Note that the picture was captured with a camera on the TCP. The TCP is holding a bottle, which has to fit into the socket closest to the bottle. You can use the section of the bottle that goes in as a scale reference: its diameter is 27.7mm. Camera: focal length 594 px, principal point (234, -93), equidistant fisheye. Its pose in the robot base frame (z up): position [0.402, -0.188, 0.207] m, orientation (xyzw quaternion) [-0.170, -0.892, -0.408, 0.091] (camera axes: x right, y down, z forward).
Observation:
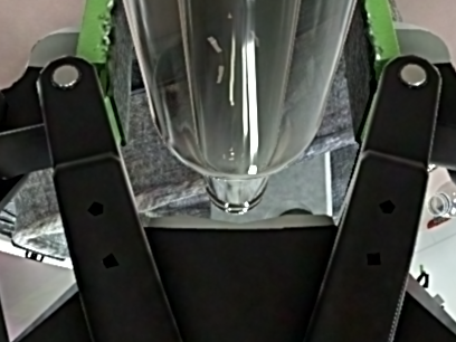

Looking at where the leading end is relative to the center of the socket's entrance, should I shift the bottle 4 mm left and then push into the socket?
No. That move goes the wrong way. Tilt the bottle's tail end 13° left and 6° down in the image, pivoting on its leading end. Shift the bottle 4 mm right. Then push it straight in.

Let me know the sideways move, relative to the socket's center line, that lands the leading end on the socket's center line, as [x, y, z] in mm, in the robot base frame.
[-4.1, 0.0, 1.3]

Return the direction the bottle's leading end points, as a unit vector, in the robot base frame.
[0.25, 0.97, 0.02]

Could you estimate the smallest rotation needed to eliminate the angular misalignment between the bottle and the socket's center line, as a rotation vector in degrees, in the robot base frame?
[-1, 0, 14]

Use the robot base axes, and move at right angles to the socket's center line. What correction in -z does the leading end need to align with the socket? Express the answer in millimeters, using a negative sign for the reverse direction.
-1
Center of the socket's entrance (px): (289, 225)
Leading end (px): (235, 187)
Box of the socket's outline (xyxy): [262, 200, 315, 250]
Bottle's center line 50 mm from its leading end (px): (236, 148)
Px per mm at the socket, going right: 1.6
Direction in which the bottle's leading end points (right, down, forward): [0.00, 0.70, 0.72]

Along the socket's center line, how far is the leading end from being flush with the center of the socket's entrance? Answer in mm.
Hard to tell when looking along the axis: about 106 to 146 mm. A side view would settle it.
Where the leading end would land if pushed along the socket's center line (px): (282, 226)
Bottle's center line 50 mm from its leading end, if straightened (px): (204, 161)
